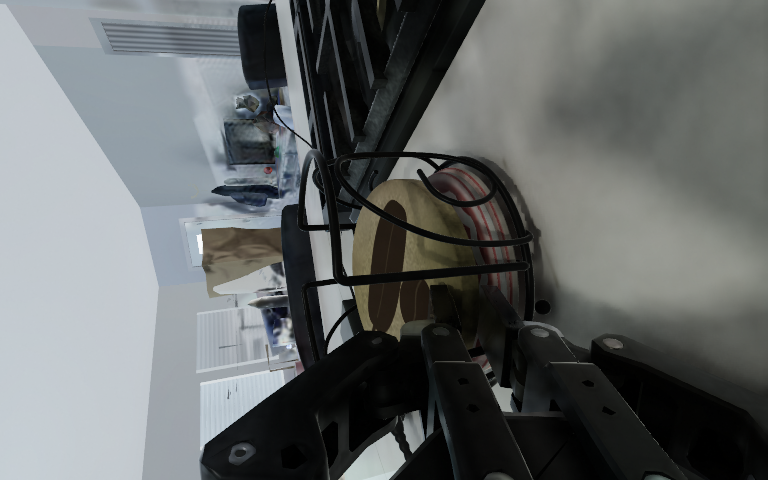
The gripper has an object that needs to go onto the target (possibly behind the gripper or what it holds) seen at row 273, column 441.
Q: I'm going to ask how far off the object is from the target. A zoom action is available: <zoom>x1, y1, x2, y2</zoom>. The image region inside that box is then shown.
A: <zoom>300, 90, 690, 480</zoom>
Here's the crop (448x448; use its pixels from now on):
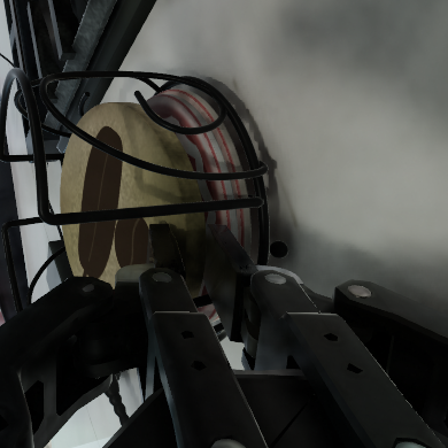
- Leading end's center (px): [128, 218]
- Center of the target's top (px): [162, 210]
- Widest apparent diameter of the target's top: 238 px
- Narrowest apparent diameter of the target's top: 104 px
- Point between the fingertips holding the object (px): [185, 251]
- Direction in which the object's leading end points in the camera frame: [0.87, -0.07, 0.48]
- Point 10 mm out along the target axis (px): [141, 213]
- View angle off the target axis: 65°
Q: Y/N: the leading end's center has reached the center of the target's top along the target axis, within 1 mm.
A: No
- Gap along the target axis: 16.7 mm
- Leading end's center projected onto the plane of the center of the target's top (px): [163, 213]
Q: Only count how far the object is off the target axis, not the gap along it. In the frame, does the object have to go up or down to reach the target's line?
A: It has to go up in the frame.
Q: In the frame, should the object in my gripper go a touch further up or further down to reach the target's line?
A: up
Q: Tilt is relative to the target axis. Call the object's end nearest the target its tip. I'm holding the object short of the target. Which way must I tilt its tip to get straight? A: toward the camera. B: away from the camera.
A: A
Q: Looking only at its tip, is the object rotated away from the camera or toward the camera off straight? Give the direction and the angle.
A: Away from the camera, 11°
